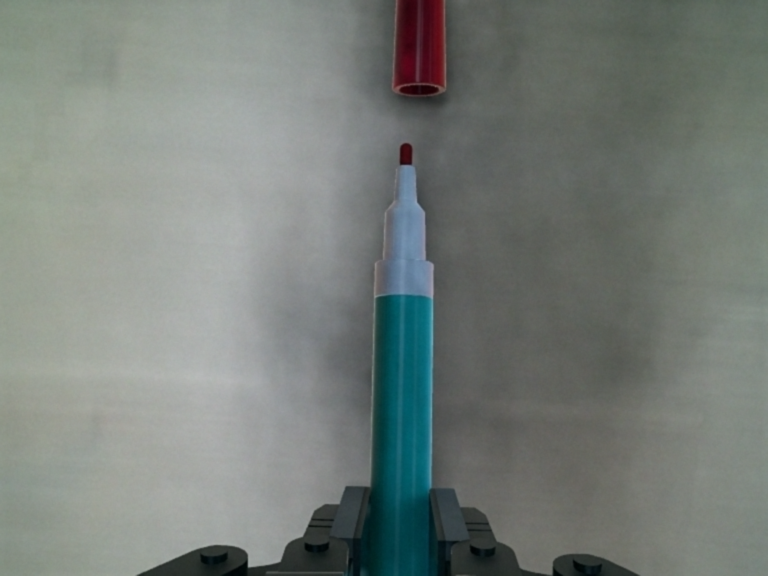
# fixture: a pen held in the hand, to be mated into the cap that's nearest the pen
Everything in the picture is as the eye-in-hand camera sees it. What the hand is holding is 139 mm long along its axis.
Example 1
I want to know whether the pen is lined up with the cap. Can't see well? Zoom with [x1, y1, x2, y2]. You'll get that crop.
[250, 0, 570, 320]
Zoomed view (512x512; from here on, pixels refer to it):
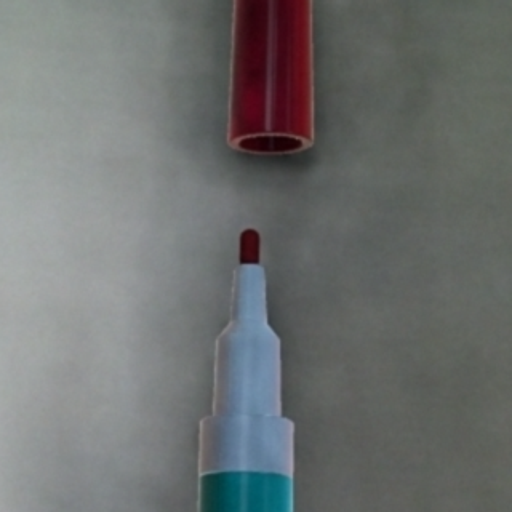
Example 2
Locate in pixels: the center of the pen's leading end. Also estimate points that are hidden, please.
(250, 230)
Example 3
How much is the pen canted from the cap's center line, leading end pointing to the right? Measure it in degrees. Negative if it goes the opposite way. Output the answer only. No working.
0
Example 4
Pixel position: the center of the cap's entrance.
(270, 144)
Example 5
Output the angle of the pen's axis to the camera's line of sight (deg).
69
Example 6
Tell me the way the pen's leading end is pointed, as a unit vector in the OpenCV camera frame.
[0.02, -0.99, 0.14]
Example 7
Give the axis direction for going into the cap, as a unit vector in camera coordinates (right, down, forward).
[0.01, -1.00, -0.07]
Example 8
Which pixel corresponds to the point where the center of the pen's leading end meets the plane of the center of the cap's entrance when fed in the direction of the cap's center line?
(251, 112)
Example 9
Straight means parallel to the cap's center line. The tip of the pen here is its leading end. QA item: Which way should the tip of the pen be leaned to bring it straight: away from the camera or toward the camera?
The tip should be leaned 12° toward the camera.
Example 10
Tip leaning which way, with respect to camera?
Away from the camera.
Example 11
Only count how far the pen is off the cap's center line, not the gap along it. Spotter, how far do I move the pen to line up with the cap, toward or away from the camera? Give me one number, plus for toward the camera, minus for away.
-21.9 mm
